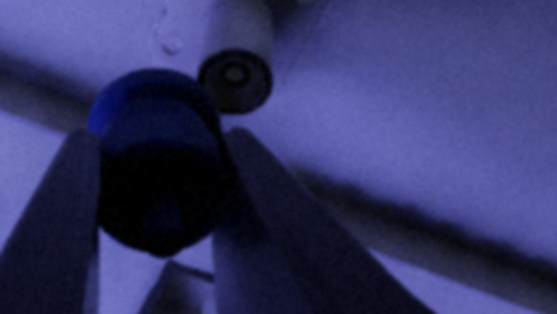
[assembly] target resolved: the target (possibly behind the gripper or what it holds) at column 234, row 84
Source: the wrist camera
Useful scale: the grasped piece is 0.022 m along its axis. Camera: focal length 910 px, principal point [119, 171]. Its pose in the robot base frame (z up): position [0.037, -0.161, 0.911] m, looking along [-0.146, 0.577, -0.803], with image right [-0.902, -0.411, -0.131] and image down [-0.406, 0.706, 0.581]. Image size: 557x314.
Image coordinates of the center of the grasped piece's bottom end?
[153, 125]
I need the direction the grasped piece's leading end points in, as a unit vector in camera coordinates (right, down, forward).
[-0.03, -0.54, 0.84]
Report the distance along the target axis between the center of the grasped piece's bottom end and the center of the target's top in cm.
0.34 cm
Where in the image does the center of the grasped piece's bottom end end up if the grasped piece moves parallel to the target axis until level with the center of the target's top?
[156, 108]
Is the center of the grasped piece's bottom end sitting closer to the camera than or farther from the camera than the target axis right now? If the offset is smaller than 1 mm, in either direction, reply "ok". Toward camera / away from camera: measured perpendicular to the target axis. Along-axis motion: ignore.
farther
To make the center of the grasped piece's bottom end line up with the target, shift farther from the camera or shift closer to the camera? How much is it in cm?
closer, 0.43 cm
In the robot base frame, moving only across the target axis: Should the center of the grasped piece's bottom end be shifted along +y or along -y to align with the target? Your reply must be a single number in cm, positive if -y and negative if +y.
0.70
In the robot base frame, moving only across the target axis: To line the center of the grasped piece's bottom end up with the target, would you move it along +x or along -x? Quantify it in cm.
-x, 0.61 cm
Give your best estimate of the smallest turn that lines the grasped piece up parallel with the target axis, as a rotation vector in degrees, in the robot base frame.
[-6, 7, 0]
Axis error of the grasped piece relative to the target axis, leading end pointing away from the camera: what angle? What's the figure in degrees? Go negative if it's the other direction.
3.6
